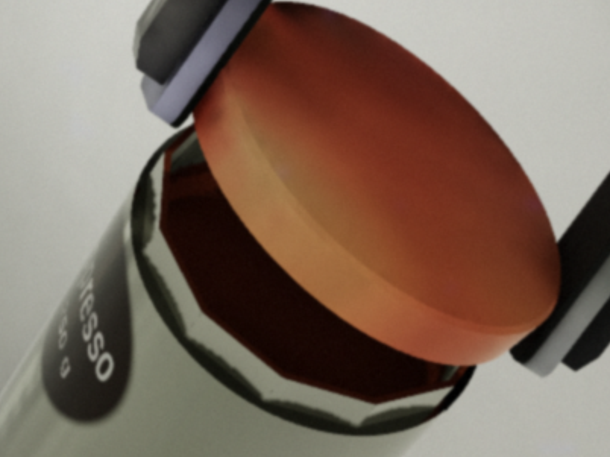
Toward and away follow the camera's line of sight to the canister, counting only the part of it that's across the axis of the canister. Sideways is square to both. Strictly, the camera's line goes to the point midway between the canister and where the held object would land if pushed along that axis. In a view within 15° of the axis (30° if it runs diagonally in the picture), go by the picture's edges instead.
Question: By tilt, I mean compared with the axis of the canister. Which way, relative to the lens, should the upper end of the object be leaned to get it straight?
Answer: Toward the lens

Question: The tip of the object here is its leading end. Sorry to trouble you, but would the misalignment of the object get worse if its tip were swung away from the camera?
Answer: No

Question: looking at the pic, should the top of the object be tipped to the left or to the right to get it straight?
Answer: left

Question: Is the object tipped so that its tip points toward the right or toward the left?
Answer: Its tip points toward the left.

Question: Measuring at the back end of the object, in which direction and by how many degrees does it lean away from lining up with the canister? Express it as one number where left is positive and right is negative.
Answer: -6°
